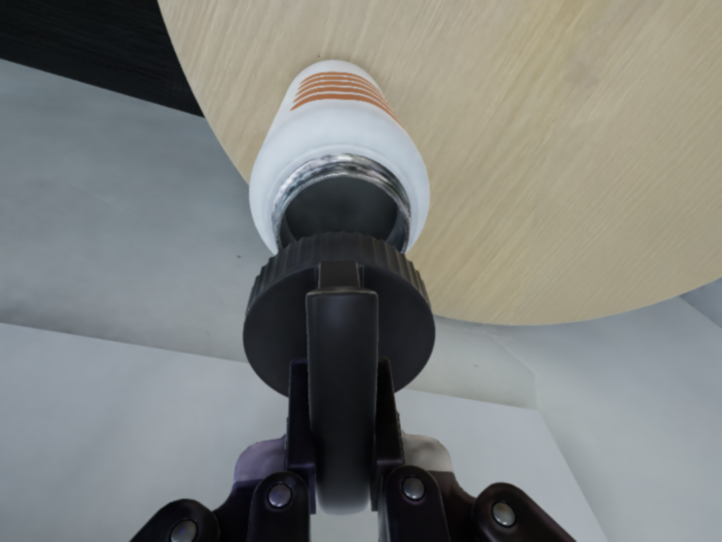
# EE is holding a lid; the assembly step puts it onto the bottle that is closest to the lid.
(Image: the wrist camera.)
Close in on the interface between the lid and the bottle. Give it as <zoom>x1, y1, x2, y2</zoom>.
<zoom>90, 102, 530, 542</zoom>
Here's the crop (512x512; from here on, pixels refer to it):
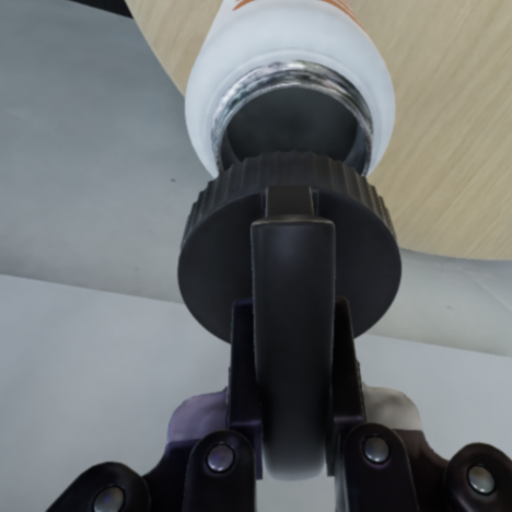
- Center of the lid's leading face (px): (290, 240)
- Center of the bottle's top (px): (294, 158)
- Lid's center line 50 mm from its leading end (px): (293, 363)
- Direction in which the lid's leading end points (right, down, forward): [-0.06, -0.54, 0.84]
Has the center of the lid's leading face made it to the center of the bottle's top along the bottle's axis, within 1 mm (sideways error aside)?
No
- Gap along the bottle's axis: 27.3 mm
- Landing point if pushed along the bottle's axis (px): (288, 197)
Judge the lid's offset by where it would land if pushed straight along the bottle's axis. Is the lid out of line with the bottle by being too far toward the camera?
No
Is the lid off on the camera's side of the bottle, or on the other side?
the other side
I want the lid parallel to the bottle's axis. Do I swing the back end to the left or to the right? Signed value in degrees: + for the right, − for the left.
0
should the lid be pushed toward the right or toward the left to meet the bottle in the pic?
toward the right
